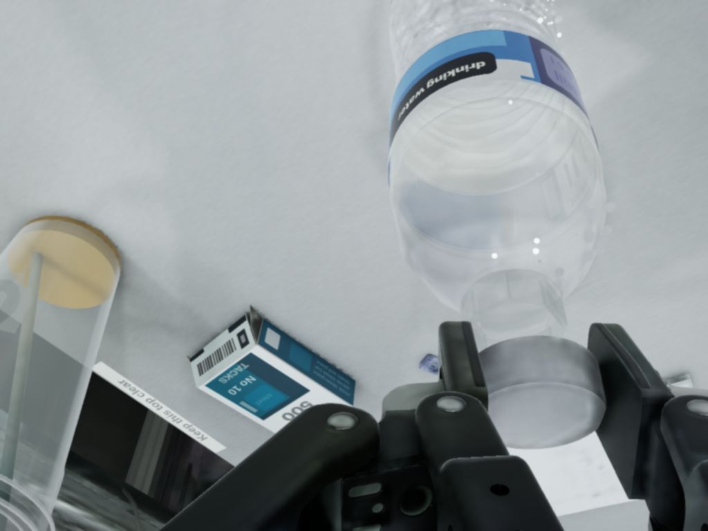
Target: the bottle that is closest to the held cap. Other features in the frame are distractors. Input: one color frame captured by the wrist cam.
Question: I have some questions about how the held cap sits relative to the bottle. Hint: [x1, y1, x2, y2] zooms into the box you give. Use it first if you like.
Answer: [390, 260, 600, 470]
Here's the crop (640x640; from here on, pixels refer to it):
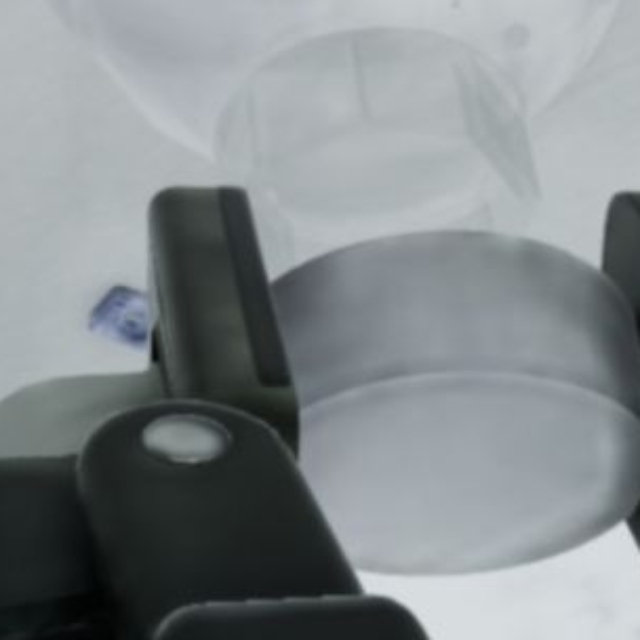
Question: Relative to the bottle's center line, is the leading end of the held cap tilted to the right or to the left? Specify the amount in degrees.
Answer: Right, 1°
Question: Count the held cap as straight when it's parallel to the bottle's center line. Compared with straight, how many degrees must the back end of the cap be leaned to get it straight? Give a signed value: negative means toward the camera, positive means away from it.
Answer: -7°
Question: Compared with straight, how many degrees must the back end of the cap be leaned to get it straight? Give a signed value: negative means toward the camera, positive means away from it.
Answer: -7°
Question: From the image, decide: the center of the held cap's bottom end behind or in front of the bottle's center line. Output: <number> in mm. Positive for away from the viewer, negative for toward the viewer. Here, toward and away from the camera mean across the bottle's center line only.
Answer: 0.6
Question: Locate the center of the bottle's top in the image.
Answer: [380, 221]
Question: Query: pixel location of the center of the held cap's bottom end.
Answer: [426, 340]
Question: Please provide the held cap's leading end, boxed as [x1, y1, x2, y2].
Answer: [225, 223, 635, 442]
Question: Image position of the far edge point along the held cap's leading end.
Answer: [441, 441]
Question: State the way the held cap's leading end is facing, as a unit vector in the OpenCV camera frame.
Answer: [0.04, -0.75, 0.65]
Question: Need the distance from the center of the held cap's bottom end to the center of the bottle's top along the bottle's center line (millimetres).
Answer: 11.6 mm
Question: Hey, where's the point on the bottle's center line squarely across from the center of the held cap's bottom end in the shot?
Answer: [397, 337]
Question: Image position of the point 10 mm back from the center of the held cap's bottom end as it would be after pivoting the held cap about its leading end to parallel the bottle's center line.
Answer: [444, 450]
